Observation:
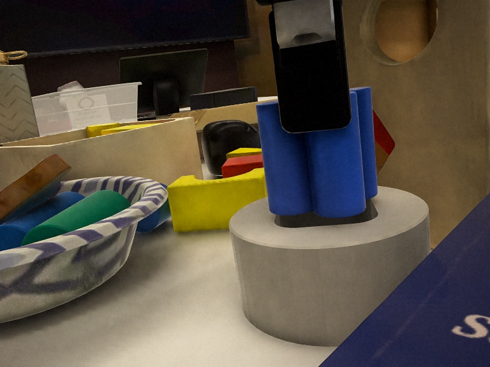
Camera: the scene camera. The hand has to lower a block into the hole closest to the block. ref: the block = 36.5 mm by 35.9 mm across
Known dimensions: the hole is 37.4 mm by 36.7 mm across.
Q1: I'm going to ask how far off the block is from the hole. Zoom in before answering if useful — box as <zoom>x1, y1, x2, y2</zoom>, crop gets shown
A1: <zoom>250, 80, 450, 280</zoom>
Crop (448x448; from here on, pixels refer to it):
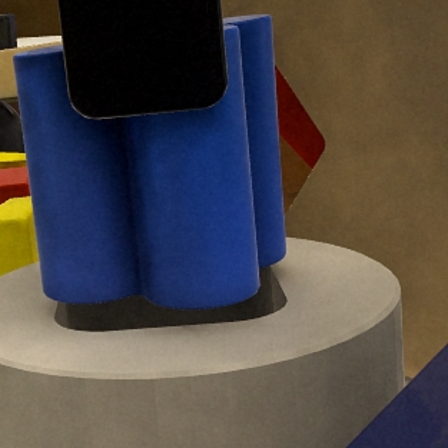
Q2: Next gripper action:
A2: Twist the block 22° counterclockwise, as seen from its back end. Then slide it straight in.
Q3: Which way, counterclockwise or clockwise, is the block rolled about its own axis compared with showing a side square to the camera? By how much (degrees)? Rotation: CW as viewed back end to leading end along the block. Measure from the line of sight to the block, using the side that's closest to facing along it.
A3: 22° clockwise
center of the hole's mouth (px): (166, 290)
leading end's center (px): (166, 271)
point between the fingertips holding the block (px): (146, 96)
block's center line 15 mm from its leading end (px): (157, 186)
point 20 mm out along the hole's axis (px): (154, 176)
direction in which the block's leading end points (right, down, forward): [0.14, 0.96, 0.24]
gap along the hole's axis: 3 mm
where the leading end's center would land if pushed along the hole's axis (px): (168, 289)
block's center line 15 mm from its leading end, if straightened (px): (157, 185)
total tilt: 1°
